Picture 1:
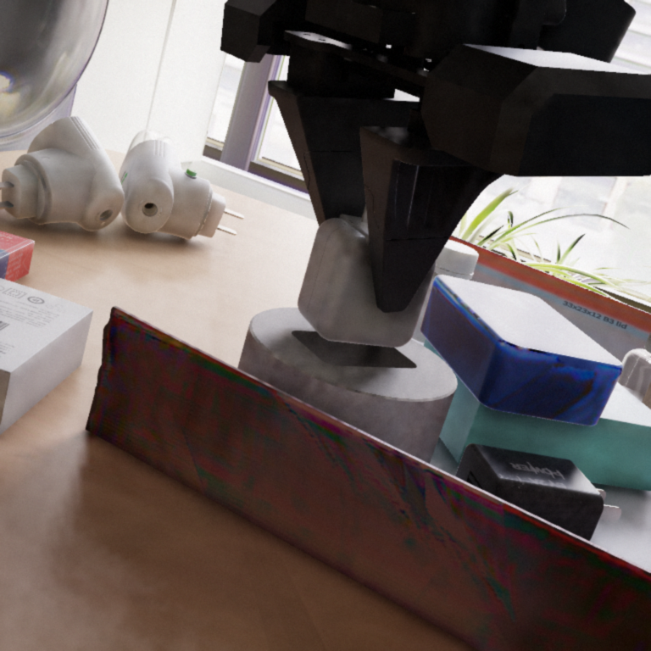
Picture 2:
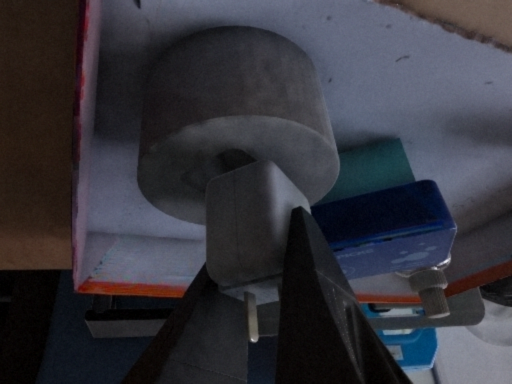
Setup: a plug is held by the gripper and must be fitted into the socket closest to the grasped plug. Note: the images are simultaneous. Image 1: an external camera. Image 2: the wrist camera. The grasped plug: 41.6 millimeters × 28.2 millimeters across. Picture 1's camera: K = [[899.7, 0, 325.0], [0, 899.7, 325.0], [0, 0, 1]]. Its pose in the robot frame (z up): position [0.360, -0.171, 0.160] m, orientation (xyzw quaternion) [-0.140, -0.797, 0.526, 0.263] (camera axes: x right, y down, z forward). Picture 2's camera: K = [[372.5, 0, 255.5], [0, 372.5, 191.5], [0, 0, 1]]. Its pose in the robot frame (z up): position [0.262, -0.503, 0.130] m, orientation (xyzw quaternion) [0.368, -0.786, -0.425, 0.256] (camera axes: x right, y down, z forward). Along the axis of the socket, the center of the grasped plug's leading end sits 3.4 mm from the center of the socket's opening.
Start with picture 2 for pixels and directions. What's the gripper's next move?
Twist the plug 8° anticlockwise, as seen from its rear end. Move the plug 8 mm to the left and 3 mm further from the camera. Then guide it straight in.

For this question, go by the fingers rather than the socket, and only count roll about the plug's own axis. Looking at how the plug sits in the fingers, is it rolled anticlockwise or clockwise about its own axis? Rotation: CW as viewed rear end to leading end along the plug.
Clockwise
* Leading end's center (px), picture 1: (350, 332)
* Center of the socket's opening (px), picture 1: (354, 349)
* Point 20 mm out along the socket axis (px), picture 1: (369, 301)
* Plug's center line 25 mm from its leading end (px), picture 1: (368, 273)
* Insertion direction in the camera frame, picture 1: [-0.27, 0.91, 0.31]
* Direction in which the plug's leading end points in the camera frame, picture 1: [-0.27, 0.91, 0.32]
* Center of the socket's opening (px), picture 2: (240, 184)
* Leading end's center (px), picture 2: (259, 186)
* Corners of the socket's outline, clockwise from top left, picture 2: (174, 178), (235, 144), (299, 190), (244, 214)
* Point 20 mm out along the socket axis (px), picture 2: (244, 228)
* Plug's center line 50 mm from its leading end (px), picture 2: (271, 312)
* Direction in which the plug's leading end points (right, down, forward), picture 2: [-0.08, -0.85, 0.51]
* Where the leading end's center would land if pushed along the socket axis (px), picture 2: (258, 179)
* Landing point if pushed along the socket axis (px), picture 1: (348, 340)
